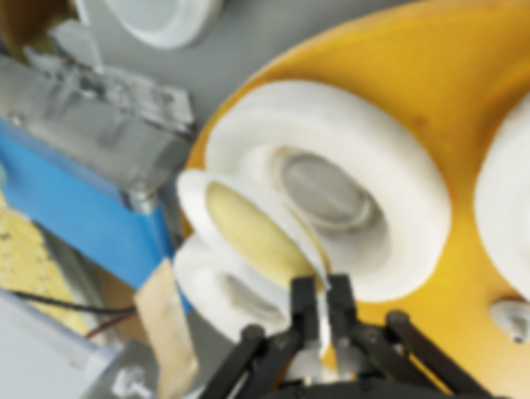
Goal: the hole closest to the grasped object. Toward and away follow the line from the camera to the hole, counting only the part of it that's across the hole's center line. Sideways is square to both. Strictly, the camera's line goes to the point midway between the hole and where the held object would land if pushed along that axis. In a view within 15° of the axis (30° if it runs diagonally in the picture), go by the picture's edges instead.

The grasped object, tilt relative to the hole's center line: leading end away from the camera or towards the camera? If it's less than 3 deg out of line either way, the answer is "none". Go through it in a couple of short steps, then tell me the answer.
Leading end at (274, 223)
10 mm back along its center line: (257, 241)
If it were straight, that would be at (260, 241)
The difference has a component of 2.1 px away from the camera
At about 1.34 px/mm, that's 2.1 / 1.34 = 1.6 mm
Its back end leans asin(1.6 / 10) = 9° that way, so its leading end points towards the camera
=> towards
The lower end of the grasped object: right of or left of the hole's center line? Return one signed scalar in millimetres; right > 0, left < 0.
-9.5
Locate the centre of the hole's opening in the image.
(309, 216)
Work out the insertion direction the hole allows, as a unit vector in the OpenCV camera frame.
[0.50, -0.60, 0.63]
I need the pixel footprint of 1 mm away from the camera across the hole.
1.4
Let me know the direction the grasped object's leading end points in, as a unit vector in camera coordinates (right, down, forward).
[0.61, -0.62, 0.49]
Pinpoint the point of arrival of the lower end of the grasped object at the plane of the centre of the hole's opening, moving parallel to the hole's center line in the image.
(292, 200)
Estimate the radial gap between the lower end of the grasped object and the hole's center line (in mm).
9.7 mm
